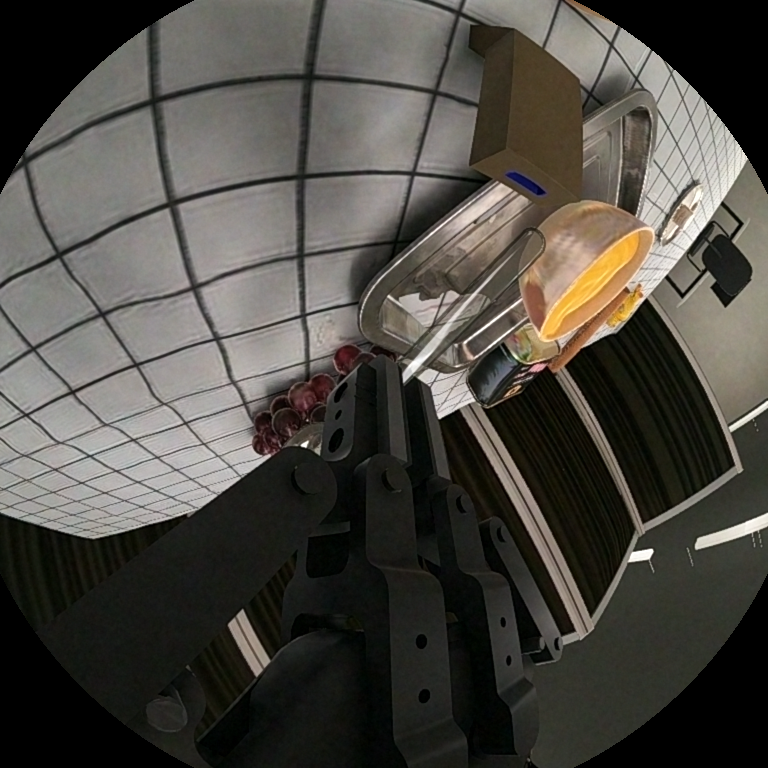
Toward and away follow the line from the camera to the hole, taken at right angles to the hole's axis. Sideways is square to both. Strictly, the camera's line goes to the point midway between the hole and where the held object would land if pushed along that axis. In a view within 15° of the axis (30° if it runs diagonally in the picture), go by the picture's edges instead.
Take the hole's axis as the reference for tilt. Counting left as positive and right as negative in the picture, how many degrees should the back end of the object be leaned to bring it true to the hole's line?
-32°

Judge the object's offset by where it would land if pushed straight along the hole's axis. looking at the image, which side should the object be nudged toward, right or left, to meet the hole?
left

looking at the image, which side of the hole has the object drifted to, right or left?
right

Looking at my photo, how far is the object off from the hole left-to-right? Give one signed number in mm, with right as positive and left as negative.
+6.3 mm

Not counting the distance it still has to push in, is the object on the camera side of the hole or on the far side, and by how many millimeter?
On the far side, 4.9 mm.

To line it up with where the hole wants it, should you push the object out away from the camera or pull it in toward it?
Pull in
